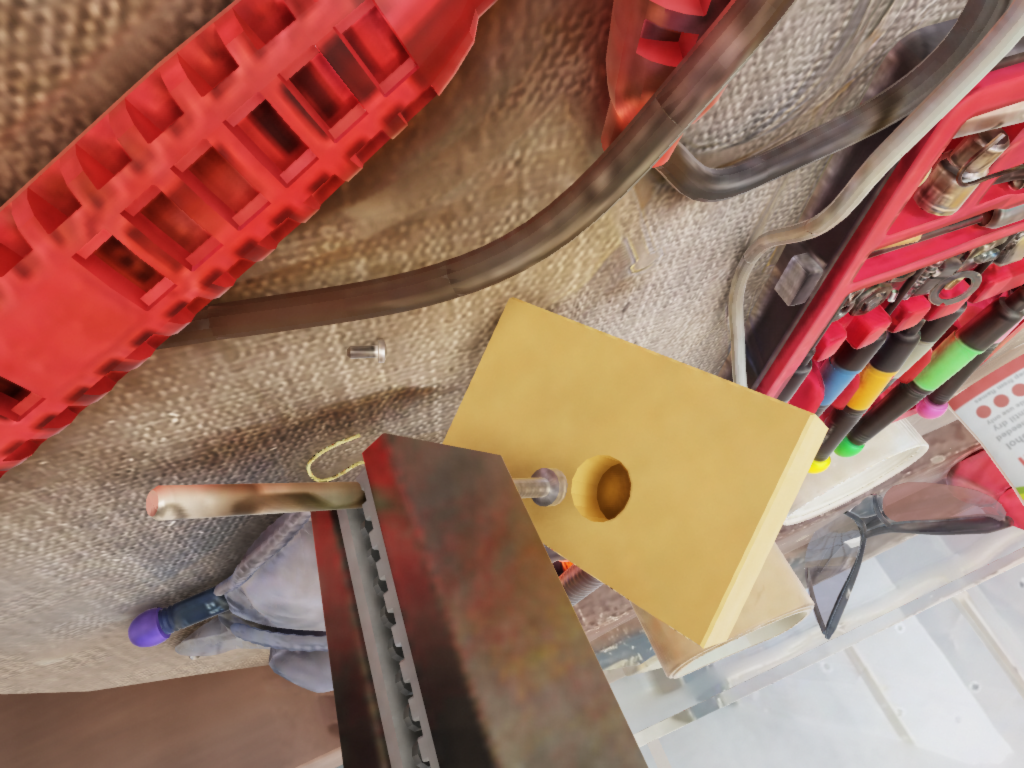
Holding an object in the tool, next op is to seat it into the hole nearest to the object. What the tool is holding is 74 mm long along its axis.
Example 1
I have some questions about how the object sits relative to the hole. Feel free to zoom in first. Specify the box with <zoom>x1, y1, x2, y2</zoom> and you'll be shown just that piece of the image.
<zoom>470, 410, 680, 620</zoom>
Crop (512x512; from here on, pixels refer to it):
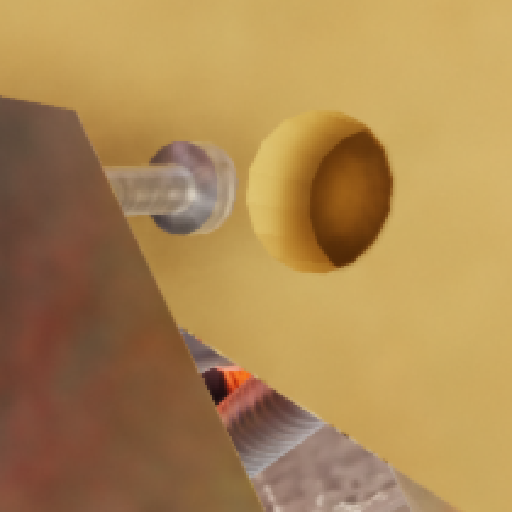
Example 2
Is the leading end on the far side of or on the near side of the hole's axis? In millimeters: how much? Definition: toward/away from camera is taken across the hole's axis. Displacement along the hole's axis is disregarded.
far side, 6.4 mm
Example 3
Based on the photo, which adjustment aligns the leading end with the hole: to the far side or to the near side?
near side
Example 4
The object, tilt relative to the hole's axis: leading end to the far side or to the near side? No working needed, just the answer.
near side
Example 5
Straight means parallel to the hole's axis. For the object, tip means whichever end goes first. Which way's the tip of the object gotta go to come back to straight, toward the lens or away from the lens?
Away
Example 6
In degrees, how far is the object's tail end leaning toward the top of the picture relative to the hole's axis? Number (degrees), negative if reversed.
-8
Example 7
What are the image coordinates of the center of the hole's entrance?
(318, 191)
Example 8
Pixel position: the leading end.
(207, 187)
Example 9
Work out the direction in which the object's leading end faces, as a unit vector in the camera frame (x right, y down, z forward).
[0.62, 0.10, 0.78]
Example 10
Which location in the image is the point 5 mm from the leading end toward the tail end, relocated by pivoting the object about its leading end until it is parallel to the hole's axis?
(175, 180)
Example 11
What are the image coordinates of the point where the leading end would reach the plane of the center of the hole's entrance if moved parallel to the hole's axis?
(244, 194)
